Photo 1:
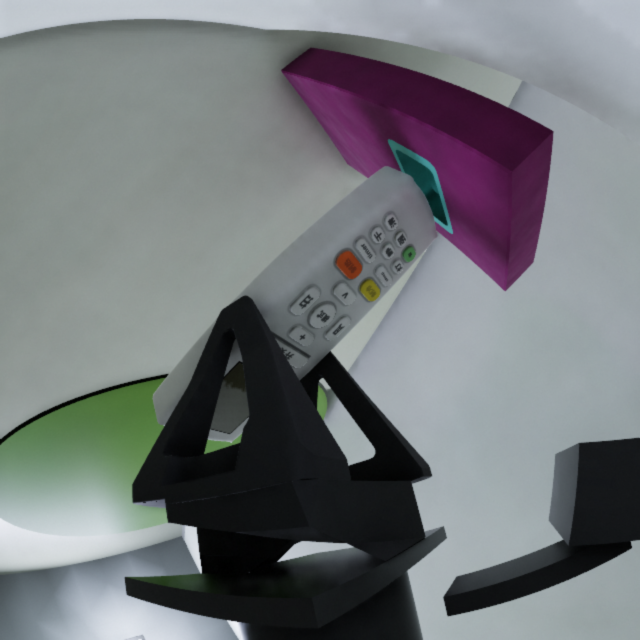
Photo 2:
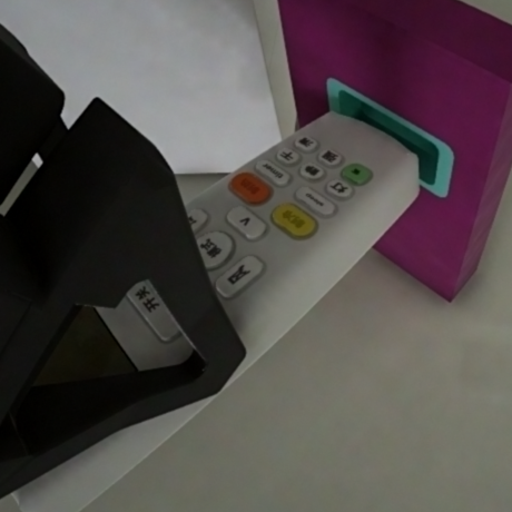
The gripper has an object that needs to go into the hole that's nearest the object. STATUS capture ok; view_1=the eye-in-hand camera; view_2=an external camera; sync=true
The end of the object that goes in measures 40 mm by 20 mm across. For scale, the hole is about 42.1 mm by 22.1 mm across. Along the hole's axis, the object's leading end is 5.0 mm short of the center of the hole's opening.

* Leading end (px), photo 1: (416, 198)
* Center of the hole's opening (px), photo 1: (423, 189)
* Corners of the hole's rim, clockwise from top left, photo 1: (393, 147), (431, 170), (448, 227), (417, 203)
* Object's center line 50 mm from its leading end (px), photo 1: (336, 276)
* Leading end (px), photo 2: (379, 147)
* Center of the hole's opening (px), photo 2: (386, 137)
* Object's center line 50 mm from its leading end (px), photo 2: (263, 239)
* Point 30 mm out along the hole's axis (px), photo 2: (325, 194)
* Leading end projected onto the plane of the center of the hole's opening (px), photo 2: (388, 138)
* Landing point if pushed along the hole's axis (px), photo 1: (424, 191)

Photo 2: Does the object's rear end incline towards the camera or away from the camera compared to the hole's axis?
Towards

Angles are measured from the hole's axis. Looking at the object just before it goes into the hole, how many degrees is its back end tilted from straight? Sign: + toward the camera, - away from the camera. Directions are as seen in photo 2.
+2.1°

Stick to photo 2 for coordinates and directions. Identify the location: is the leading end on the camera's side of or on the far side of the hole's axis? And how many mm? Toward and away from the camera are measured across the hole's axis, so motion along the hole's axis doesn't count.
Camera's side, 0.6 mm

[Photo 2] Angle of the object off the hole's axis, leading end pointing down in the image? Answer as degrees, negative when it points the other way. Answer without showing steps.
+4.6

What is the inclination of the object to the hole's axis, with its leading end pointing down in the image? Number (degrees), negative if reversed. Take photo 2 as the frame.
+4.6

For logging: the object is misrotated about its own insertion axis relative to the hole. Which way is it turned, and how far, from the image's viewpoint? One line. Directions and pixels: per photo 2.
counterclockwise 9.5 degrees

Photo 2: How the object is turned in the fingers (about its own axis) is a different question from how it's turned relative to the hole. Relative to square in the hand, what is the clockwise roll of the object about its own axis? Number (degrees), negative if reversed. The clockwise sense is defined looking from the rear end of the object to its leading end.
+1.1

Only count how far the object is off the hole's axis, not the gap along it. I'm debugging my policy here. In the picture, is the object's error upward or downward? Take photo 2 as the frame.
Downward
